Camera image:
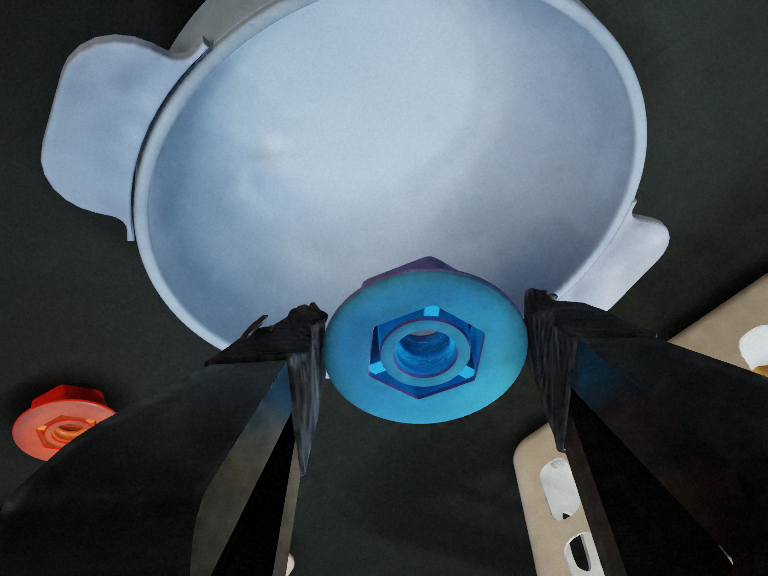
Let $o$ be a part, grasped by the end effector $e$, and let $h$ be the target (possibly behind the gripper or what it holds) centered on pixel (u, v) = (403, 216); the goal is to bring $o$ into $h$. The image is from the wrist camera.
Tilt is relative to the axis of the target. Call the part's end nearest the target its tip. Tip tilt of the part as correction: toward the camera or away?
As correction, the tip should be tilted 11° toward the camera.

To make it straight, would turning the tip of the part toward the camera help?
Yes

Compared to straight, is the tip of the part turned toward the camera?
No

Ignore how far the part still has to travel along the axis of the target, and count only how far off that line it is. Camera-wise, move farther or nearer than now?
Farther

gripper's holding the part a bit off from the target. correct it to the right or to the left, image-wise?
to the right

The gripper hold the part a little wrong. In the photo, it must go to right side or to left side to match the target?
Right side

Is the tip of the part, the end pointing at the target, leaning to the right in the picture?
Yes

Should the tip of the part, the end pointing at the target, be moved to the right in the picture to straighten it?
No
